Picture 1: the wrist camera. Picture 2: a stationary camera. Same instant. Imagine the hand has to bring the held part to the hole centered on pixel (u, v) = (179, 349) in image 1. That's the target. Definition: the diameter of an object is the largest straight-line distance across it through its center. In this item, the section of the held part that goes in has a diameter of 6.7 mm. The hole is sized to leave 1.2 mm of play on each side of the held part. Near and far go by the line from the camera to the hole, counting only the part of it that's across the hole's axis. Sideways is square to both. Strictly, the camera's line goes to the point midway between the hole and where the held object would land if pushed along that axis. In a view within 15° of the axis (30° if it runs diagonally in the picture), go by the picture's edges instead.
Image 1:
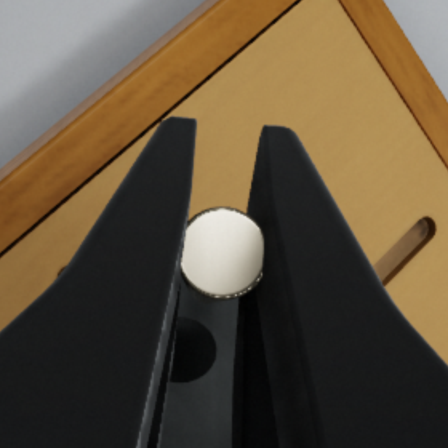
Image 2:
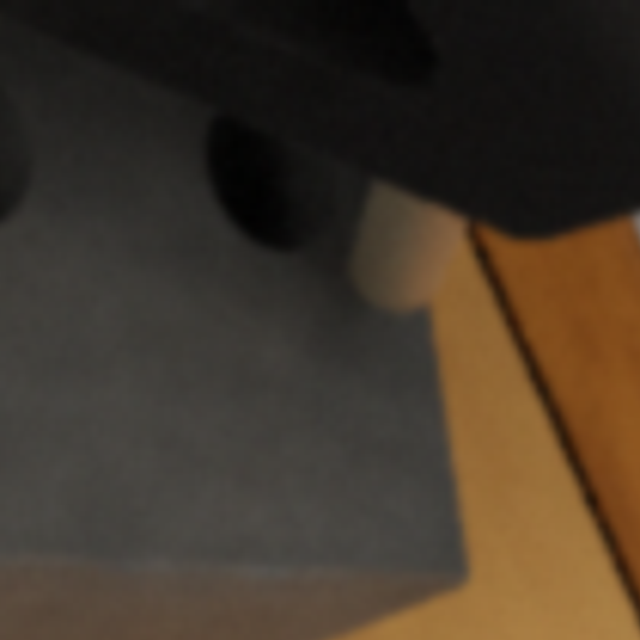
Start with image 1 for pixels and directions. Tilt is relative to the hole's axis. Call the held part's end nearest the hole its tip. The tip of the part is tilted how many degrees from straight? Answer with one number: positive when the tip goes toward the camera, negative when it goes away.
-29°
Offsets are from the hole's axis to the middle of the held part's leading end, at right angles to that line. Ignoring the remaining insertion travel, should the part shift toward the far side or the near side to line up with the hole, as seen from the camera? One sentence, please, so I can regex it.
It should shift toward the near side.
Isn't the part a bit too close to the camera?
No
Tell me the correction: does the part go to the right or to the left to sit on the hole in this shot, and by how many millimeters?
To the left, 2.9 millimeters
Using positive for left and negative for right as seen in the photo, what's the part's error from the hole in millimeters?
-2.9 mm
